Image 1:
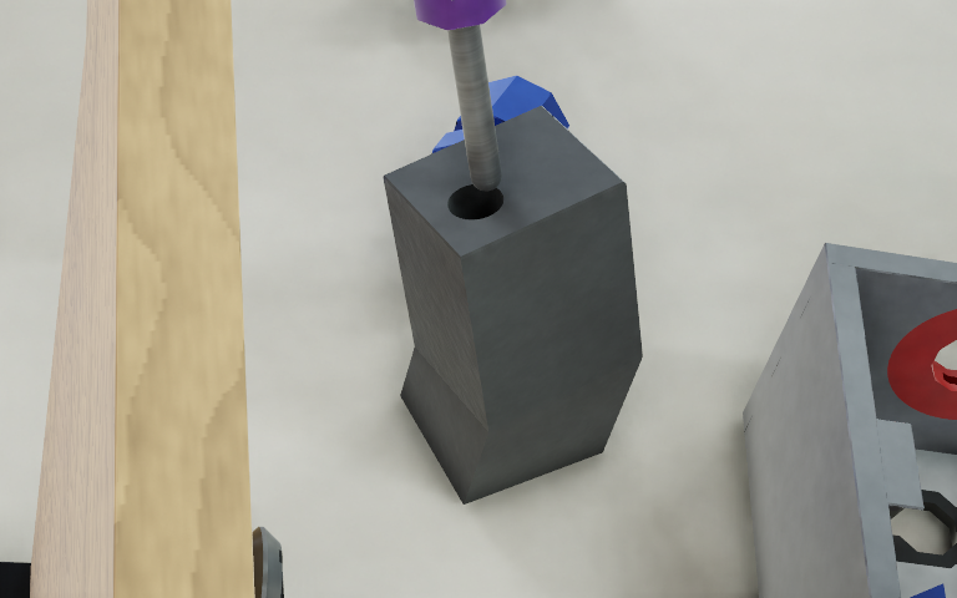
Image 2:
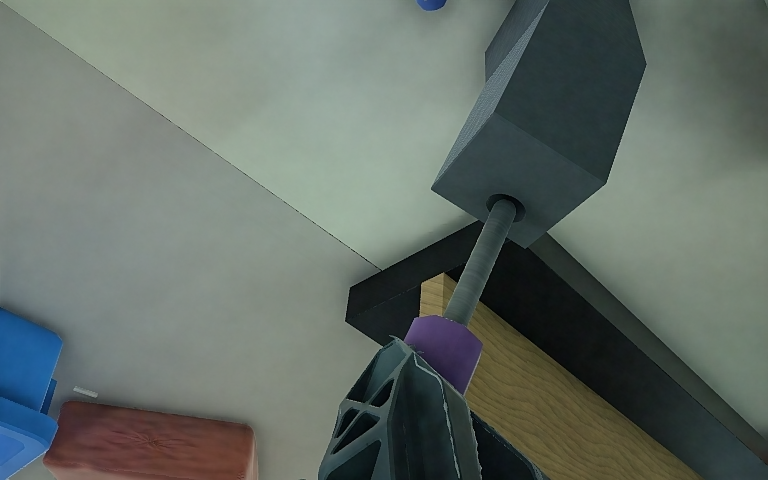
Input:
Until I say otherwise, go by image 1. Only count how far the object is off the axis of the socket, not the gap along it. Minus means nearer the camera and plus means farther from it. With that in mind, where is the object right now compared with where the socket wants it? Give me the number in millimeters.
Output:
+2.4 mm
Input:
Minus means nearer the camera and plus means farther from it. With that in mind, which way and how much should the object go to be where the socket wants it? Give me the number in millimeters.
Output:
-2.4 mm
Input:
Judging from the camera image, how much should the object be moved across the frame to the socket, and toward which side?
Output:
2.7 mm toward the left
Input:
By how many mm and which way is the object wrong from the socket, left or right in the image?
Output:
2.7 mm right
